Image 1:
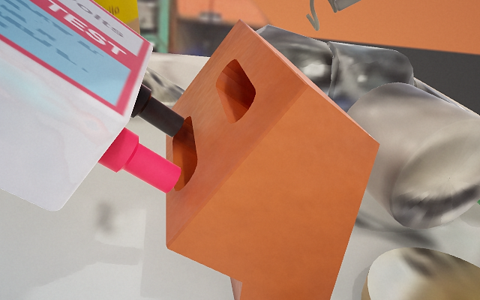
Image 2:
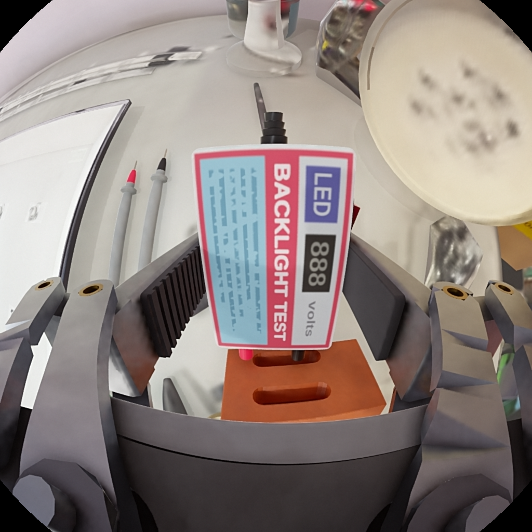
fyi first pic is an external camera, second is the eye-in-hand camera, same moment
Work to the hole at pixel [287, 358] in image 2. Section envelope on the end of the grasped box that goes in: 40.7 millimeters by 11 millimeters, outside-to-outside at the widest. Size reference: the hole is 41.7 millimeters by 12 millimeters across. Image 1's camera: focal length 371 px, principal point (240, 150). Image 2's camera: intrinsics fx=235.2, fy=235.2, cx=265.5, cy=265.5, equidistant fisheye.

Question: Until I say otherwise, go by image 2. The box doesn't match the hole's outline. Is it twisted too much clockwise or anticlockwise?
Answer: clockwise
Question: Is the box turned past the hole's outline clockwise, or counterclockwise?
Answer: clockwise
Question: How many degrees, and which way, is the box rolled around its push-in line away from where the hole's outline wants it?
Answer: 5° clockwise.
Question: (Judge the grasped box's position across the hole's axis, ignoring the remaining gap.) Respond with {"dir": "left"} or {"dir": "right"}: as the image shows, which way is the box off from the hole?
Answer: {"dir": "left"}
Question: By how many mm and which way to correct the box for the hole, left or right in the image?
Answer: 9 mm right
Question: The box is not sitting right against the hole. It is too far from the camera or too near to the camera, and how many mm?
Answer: Too near to the camera, by 3 mm.
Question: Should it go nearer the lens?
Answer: No
